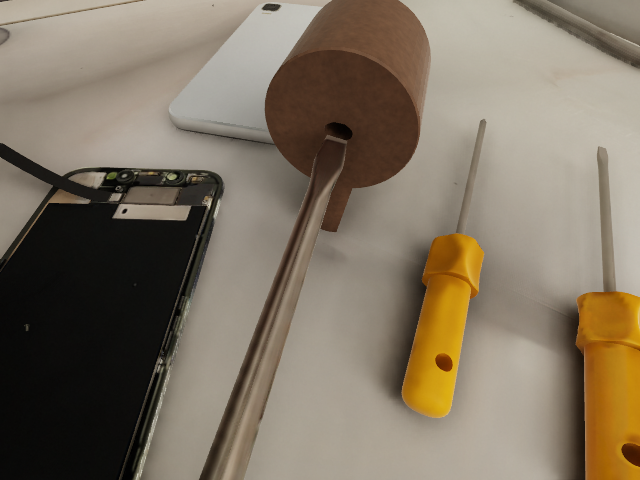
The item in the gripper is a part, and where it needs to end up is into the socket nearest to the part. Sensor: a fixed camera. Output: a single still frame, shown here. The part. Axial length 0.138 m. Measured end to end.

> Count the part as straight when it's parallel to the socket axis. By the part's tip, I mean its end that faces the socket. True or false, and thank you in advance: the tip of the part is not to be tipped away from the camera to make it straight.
True
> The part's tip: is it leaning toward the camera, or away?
away
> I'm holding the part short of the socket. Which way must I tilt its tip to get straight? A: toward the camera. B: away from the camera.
A
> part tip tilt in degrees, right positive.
-2
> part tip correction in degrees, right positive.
2
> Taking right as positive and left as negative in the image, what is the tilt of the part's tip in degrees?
-2°
